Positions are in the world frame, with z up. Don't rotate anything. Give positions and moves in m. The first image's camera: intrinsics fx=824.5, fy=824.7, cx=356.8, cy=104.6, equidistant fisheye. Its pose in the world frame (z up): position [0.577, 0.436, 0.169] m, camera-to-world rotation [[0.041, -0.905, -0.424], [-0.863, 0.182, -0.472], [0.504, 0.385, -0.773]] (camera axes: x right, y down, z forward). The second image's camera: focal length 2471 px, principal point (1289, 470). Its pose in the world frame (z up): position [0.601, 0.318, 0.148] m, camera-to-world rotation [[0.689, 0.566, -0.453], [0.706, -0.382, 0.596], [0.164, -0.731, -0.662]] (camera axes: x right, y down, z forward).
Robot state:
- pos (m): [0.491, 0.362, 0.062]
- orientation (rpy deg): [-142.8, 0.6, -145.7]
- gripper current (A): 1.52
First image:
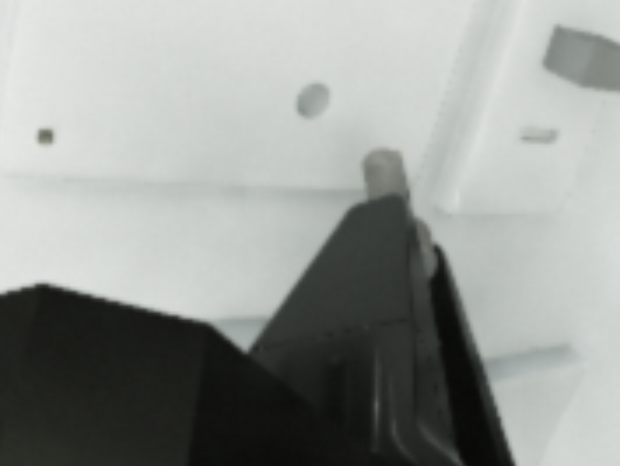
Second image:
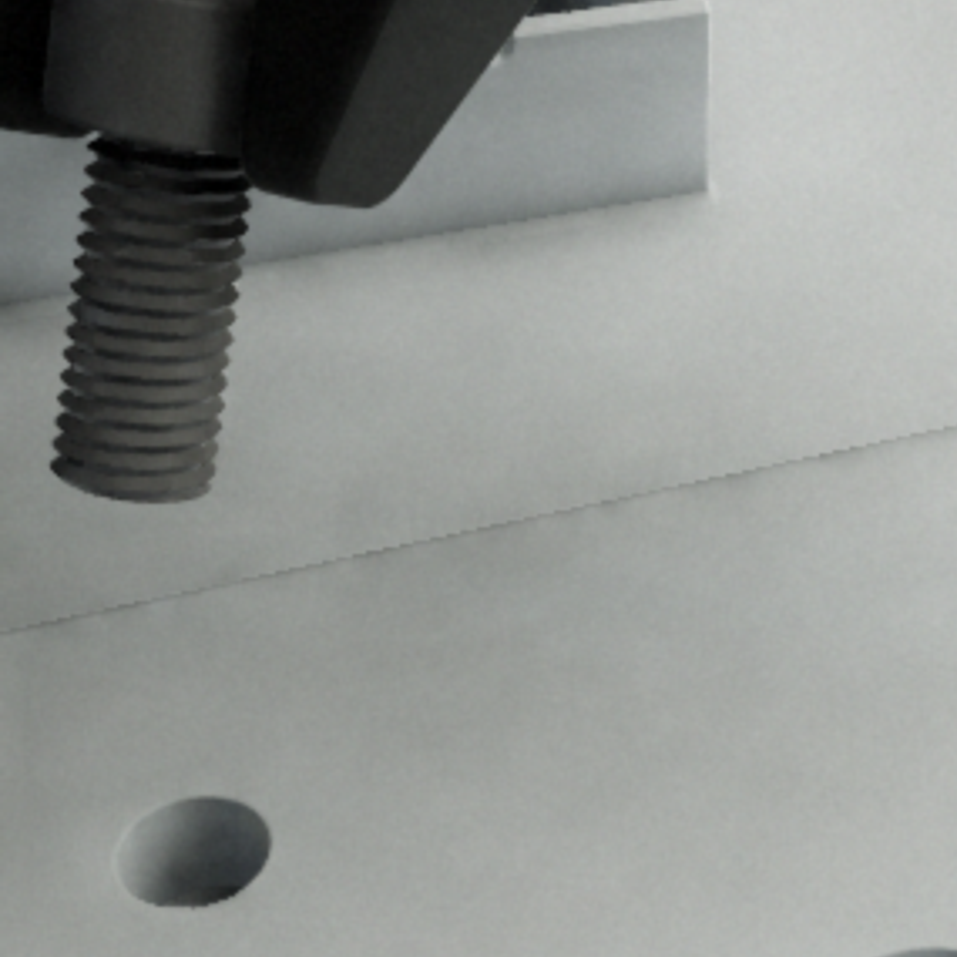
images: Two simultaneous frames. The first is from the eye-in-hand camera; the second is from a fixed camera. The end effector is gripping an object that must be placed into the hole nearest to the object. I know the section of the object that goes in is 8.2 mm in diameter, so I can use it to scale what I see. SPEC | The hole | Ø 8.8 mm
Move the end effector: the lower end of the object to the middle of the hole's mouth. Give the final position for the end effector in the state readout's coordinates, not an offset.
[0.491, 0.361, 0.030]
